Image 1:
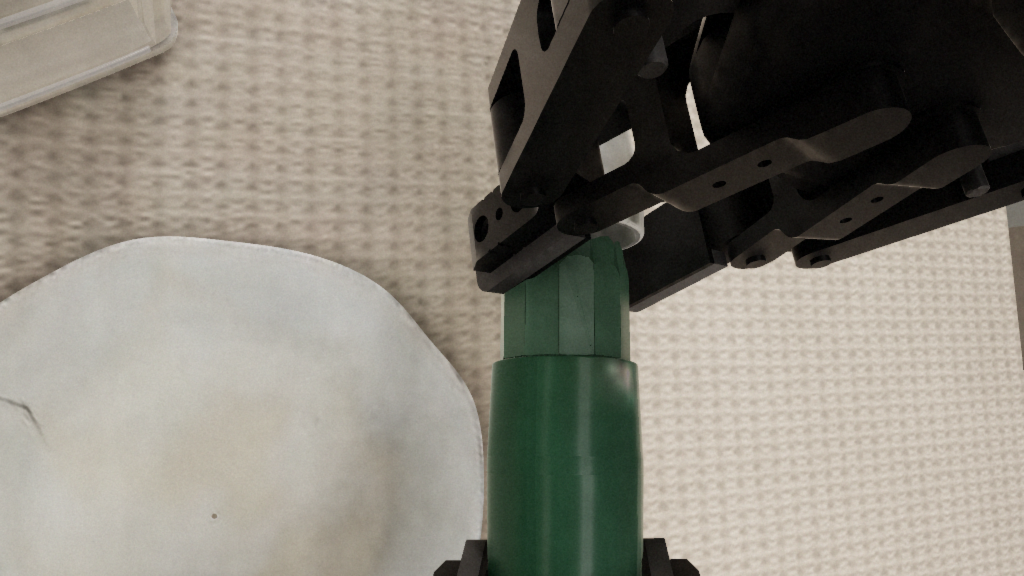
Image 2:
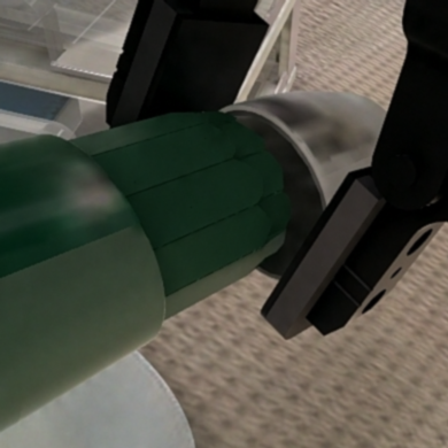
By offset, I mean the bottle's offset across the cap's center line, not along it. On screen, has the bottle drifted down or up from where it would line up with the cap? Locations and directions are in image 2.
Up

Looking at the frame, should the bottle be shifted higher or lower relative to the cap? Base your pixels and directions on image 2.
Lower
